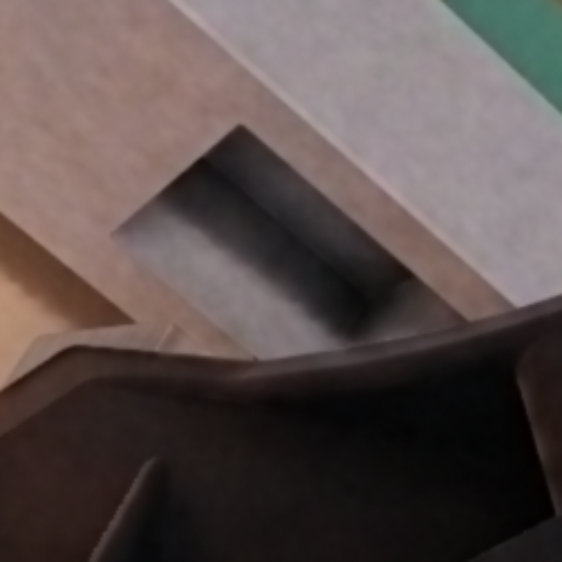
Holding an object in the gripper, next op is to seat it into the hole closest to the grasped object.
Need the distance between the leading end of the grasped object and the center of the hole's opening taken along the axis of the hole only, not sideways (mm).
20.8 mm

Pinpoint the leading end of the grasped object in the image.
(202, 413)

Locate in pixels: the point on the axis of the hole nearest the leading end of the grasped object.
(194, 418)

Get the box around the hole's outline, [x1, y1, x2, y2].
[107, 122, 473, 404]

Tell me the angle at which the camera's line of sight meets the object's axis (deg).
71 degrees

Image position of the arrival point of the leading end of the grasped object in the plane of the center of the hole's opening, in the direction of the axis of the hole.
(288, 271)

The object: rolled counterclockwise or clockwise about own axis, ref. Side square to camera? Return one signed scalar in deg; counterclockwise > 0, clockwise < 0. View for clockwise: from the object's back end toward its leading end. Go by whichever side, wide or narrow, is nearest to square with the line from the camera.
-27

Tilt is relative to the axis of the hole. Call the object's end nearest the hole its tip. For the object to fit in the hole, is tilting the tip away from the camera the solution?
Yes

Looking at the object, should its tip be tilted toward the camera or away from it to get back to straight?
away

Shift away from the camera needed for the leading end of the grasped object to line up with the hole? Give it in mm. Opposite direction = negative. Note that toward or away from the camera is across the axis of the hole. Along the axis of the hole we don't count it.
2.0

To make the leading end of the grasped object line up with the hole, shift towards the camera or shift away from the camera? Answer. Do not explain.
away

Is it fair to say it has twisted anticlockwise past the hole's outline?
No

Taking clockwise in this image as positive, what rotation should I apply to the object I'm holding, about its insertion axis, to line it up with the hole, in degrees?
-12°

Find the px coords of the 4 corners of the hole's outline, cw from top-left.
(107, 235), (240, 122), (473, 325), (312, 404)

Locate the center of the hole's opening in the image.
(280, 278)

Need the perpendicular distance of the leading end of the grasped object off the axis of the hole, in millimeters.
2.0 mm
